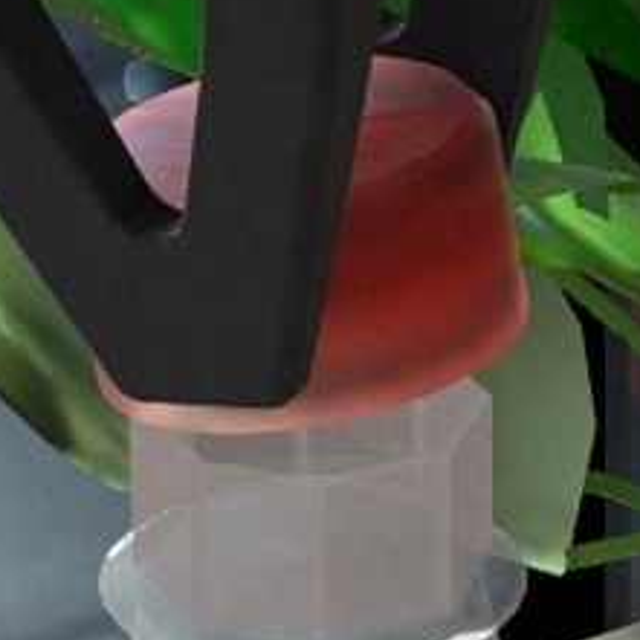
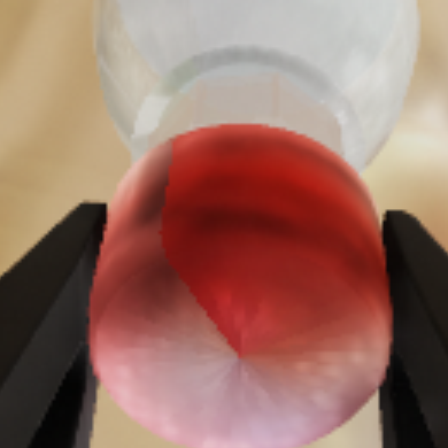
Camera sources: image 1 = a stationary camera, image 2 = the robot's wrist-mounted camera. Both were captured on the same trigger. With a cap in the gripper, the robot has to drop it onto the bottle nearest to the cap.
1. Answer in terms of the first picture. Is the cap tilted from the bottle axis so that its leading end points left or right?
right
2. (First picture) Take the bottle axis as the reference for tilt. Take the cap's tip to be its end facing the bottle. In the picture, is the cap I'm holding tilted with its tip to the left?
No
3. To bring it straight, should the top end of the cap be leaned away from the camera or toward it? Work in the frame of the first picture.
Lean it 4 degrees toward the camera.
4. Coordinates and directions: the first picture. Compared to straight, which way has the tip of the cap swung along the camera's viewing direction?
Toward the camera
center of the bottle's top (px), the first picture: (311, 402)
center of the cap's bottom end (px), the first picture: (312, 342)
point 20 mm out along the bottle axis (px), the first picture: (308, 162)
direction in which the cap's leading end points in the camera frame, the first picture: [0.18, 0.90, 0.39]
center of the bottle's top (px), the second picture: (244, 214)
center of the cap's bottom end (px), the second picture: (244, 237)
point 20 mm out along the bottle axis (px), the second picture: (239, 320)
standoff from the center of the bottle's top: 0.0052 m
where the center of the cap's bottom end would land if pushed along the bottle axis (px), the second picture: (245, 213)
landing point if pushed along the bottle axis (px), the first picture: (313, 404)
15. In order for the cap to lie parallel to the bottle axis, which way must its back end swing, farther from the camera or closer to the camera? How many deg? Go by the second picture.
10 degrees closer
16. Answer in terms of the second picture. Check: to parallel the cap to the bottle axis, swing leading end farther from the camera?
yes
